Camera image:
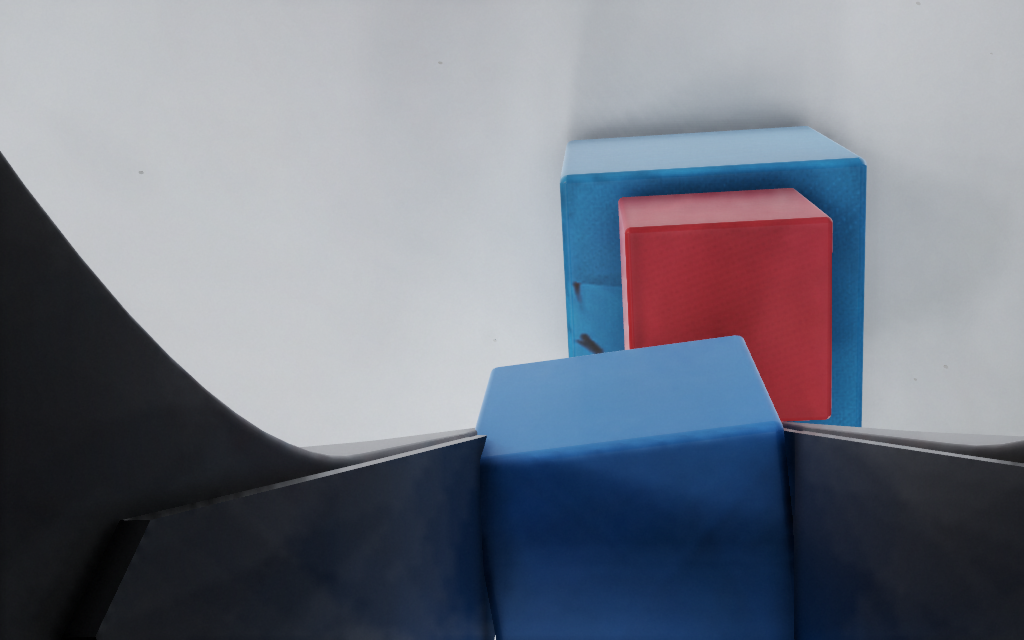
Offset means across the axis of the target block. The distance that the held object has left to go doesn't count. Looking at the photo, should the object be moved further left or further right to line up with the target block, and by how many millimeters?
Further right, 16.5 mm
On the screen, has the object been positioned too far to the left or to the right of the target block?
It has been positioned too far to the left.
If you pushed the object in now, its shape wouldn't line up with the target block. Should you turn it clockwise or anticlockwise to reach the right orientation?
Turn it clockwise.
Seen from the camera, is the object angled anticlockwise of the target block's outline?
Yes
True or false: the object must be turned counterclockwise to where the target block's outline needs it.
False
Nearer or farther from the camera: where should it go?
nearer
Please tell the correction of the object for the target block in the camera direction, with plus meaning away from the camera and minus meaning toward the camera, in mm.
-4.6 mm
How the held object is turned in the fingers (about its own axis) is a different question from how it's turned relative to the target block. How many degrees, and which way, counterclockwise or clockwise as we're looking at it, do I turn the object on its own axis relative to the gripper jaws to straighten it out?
7 degrees clockwise
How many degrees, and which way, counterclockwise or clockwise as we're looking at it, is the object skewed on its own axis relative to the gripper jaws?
7 degrees counterclockwise
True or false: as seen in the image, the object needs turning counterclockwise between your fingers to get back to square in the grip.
False
